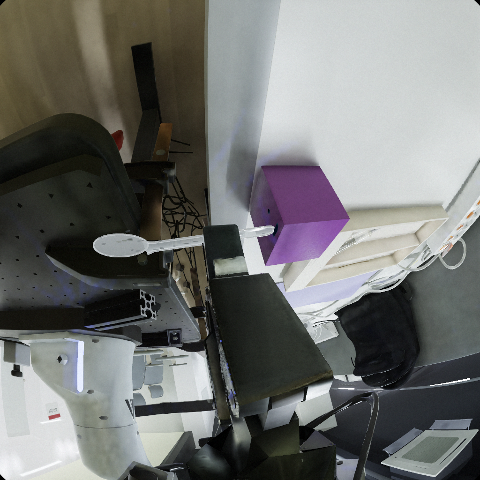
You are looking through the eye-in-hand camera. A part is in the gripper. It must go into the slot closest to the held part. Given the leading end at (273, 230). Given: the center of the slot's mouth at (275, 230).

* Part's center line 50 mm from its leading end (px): (198, 239)
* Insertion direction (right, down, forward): [0.97, -0.11, 0.21]
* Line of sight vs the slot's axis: 69°
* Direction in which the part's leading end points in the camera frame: [0.97, -0.12, 0.22]
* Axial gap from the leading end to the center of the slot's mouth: 2.8 mm
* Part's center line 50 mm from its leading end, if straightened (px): (198, 238)
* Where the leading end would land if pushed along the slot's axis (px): (277, 230)
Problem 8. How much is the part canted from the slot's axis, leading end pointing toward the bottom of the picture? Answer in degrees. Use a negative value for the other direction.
-1
